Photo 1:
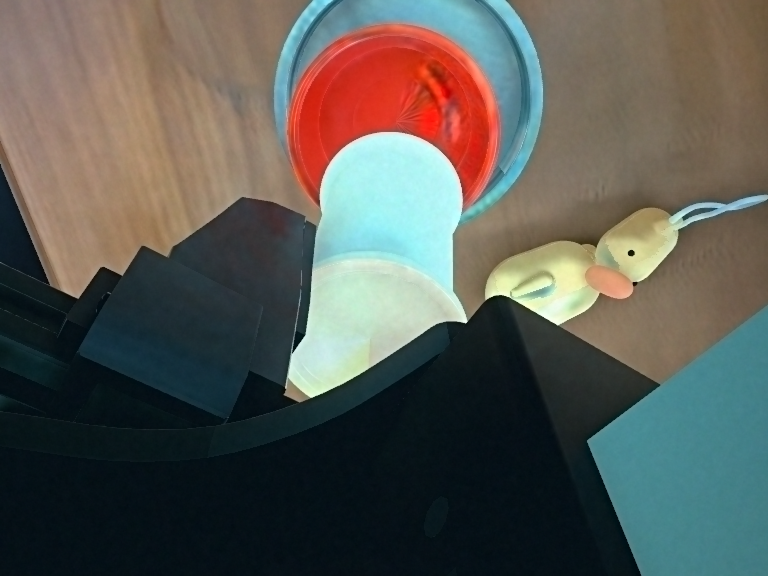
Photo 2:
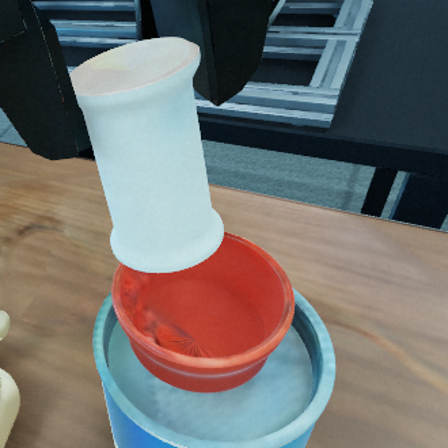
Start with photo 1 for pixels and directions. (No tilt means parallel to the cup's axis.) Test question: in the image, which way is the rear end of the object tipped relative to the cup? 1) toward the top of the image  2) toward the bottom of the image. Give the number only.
2
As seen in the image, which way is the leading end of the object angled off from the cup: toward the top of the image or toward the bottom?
top
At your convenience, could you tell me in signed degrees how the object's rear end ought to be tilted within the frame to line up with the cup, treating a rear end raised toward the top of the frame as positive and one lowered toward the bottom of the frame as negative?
+11°
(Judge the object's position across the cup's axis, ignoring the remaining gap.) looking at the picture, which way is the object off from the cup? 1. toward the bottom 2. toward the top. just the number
1
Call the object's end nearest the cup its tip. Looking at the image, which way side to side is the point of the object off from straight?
Right
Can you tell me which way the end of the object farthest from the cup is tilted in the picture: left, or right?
Left
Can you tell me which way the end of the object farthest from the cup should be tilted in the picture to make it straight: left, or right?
Right
